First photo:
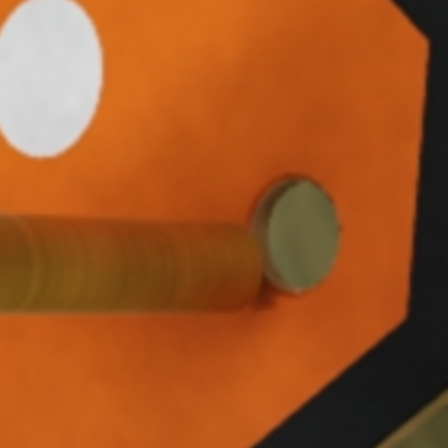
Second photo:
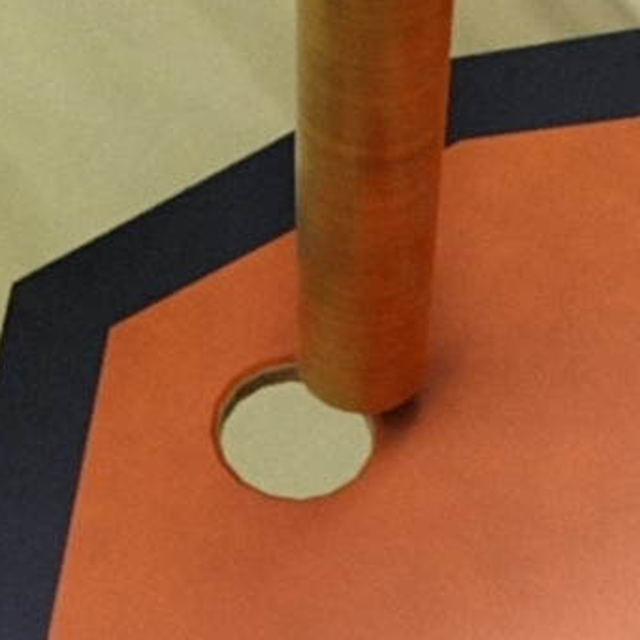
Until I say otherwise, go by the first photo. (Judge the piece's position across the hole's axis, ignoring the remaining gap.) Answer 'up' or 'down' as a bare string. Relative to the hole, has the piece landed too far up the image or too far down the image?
down
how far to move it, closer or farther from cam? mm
closer, 3.8 mm
